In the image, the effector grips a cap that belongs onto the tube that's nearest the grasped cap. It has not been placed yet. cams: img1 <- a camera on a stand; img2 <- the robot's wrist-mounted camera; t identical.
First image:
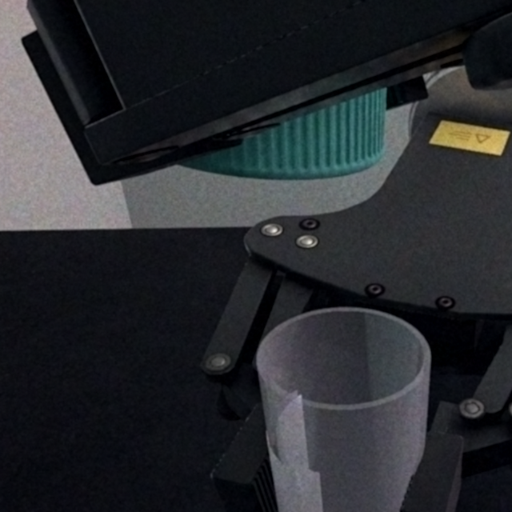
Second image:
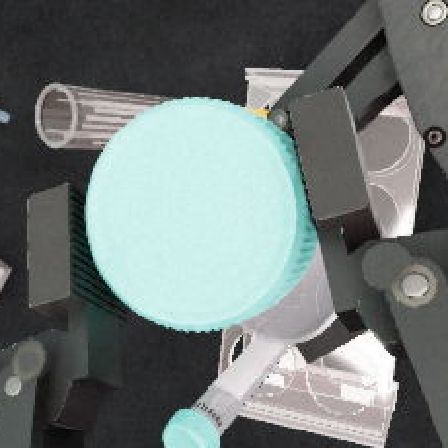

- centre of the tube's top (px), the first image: (346, 353)
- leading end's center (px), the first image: (263, 139)
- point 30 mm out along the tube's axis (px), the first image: (339, 178)
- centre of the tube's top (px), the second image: (279, 278)
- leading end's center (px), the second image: (214, 214)
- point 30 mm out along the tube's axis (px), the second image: (233, 300)
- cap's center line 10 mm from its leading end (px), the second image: (195, 215)
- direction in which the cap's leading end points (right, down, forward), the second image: [0.27, -0.04, 0.96]
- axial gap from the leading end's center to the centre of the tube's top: 31.4 mm
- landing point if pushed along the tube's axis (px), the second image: (267, 211)
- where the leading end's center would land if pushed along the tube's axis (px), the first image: (283, 321)
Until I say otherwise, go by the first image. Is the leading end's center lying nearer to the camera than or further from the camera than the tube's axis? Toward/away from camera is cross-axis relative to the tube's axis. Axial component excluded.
further
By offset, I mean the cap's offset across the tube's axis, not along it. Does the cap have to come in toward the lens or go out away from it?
in
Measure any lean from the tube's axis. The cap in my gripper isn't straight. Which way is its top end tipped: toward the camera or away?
Away from the camera.
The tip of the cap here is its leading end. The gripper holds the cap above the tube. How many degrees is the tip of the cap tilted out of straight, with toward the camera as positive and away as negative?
+3°
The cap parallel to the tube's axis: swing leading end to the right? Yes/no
yes
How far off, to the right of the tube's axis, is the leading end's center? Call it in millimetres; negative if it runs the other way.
-9.8
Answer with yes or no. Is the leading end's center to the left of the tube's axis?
yes
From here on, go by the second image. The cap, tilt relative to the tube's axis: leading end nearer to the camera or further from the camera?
further
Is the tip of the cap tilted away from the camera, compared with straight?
Yes
